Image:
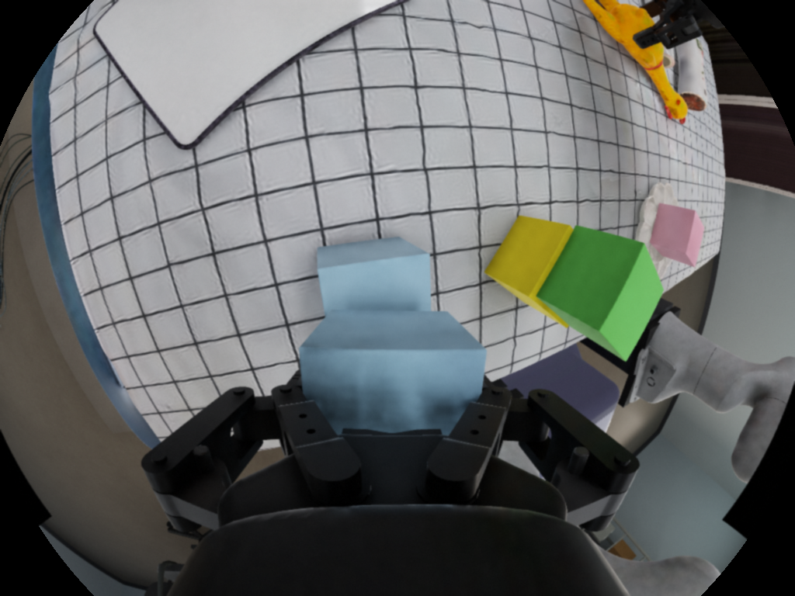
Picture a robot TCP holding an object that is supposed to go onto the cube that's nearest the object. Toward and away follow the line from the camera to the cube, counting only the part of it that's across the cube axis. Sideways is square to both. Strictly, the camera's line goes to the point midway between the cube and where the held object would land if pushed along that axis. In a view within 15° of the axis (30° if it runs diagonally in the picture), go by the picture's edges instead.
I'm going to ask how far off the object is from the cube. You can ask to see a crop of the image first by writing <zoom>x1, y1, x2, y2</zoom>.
<zoom>230, 180, 610, 560</zoom>
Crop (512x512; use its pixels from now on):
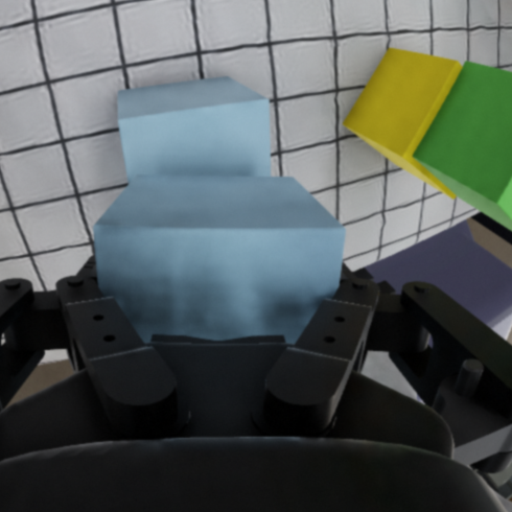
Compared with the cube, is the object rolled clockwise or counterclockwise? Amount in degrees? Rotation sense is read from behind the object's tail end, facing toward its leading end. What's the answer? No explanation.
7° clockwise
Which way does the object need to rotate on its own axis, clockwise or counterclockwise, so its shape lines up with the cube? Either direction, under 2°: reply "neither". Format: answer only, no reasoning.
counterclockwise
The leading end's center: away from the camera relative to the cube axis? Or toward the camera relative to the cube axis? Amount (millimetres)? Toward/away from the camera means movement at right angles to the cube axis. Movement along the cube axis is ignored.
23.5 mm away
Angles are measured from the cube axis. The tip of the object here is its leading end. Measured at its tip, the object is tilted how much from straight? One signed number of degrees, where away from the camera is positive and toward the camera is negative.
+15°
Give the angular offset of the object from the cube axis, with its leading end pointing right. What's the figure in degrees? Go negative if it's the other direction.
7
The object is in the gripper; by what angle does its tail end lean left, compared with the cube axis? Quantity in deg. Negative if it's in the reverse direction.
7
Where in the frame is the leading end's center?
(214, 250)
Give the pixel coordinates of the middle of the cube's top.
(202, 179)
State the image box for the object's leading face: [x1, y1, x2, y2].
[136, 173, 293, 314]
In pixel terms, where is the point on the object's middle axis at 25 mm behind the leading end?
(215, 274)
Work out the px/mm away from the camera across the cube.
1.9
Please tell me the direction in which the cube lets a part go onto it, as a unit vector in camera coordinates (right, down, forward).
[-0.26, -0.34, 0.90]
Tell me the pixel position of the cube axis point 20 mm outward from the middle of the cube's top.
(212, 197)
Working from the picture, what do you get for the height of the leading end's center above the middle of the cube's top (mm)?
23.3
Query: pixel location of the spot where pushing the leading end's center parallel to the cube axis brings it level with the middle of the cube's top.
(203, 225)
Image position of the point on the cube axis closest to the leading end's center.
(214, 201)
